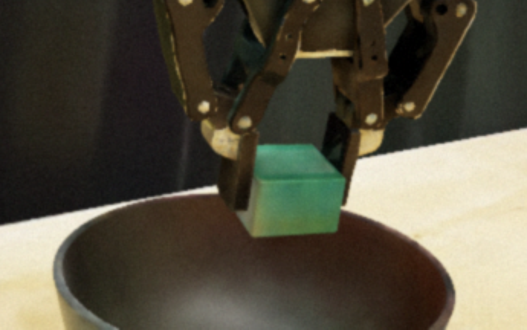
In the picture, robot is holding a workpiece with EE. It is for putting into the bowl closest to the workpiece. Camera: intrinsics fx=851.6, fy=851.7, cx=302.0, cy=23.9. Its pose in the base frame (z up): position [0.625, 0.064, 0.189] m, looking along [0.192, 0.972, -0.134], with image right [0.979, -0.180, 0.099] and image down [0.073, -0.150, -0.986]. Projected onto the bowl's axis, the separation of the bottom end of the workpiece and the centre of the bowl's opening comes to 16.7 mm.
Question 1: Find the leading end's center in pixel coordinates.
x=279, y=215
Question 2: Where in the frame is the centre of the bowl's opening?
x=257, y=261
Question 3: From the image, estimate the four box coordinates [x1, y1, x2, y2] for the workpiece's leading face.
[224, 194, 337, 239]
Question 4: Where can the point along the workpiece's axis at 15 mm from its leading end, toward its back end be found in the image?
x=284, y=184
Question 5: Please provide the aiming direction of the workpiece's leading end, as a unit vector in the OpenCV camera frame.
[-0.15, 0.96, 0.23]
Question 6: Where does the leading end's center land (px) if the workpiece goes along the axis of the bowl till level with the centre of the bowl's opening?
x=276, y=251
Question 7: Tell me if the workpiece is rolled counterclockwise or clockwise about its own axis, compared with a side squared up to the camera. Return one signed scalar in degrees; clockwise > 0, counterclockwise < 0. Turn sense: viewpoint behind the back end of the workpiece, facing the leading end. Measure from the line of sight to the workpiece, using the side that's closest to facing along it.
-25
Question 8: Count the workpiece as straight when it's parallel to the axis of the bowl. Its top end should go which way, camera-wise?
Away from the camera.
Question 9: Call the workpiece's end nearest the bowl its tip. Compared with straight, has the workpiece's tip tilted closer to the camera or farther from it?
Farther from the camera.
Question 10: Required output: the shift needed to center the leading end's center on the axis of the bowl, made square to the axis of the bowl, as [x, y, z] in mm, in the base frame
[-9.8, -10.9, 0.0]
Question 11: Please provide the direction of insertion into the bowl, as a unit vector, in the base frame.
[0.00, 0.00, -1.00]
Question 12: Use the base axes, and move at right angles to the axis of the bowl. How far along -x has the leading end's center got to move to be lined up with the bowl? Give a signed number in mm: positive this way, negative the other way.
10
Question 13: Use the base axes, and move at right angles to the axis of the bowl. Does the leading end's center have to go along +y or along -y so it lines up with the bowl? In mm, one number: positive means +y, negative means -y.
-11
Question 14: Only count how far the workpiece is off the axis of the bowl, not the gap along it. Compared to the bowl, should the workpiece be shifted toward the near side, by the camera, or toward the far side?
Toward the near side, 12 mm.
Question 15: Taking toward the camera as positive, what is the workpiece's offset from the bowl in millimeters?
-12 mm
